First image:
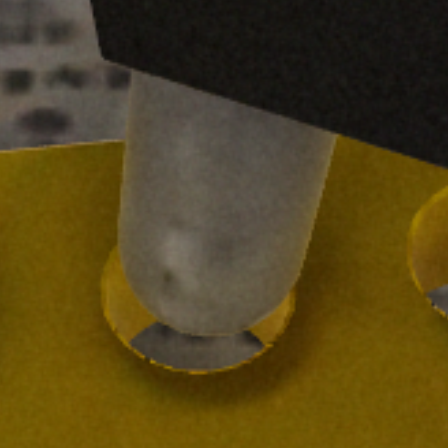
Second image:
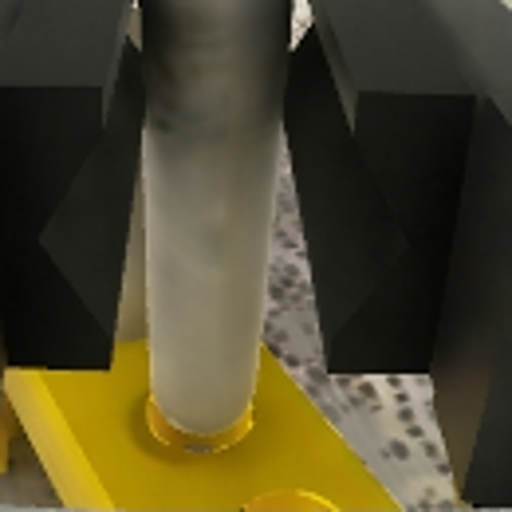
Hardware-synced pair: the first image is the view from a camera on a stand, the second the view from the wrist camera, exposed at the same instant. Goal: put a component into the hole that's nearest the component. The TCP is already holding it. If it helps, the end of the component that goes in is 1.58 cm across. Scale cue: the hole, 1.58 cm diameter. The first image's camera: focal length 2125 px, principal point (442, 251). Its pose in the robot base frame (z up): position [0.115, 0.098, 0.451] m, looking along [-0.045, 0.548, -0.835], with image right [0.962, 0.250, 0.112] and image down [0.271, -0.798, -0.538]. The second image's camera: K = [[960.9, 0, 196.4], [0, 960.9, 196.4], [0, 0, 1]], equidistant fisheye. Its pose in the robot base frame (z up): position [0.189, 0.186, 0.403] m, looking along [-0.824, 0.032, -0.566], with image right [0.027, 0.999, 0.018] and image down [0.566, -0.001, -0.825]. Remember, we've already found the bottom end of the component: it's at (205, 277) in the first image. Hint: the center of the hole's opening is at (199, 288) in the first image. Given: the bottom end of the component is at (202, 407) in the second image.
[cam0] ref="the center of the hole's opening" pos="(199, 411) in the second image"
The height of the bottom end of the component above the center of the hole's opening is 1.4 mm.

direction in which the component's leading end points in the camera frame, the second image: [-0.02, 0.78, 0.62]

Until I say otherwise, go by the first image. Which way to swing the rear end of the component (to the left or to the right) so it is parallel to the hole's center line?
left

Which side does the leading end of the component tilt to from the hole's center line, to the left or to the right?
left
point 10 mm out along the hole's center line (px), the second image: (201, 365)
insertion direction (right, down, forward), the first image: [-0.11, 0.54, 0.84]
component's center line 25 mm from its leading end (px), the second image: (206, 291)

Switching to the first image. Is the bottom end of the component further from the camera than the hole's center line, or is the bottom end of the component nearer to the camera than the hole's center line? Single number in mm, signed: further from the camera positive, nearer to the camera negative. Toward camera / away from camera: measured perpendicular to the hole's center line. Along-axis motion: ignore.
0
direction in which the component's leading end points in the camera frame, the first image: [-0.18, 0.52, 0.84]
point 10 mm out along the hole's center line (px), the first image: (200, 225)
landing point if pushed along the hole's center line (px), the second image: (202, 413)
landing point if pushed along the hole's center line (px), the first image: (205, 286)

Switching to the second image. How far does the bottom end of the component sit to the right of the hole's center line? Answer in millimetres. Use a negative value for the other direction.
0
